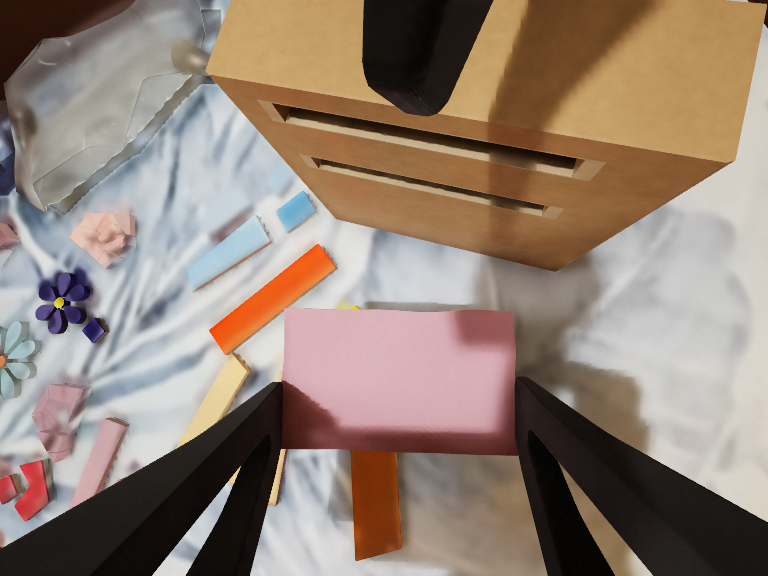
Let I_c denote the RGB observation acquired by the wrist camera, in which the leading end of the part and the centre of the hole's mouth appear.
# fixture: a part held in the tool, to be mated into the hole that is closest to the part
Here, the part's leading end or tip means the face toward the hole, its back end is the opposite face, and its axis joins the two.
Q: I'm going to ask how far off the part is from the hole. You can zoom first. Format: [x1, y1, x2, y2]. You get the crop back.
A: [230, 50, 690, 510]
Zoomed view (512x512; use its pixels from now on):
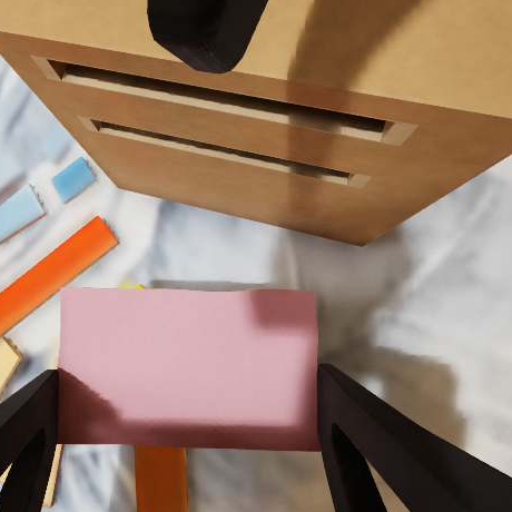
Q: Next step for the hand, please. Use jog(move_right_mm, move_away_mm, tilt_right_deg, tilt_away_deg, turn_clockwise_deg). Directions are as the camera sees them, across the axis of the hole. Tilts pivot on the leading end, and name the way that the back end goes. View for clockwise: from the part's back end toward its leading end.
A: jog(-2.8, 0.2, -16, -4, -7)
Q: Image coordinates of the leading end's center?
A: (185, 287)
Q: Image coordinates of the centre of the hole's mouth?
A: (214, 150)
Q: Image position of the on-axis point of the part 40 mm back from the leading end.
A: (185, 436)
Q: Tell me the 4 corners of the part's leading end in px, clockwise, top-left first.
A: (60, 287), (64, 287), (310, 288), (314, 288)
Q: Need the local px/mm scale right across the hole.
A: 3.5
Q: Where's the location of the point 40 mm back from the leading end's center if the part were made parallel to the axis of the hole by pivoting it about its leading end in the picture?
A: (143, 433)
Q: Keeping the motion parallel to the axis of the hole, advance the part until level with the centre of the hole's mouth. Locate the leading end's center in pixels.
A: (224, 153)
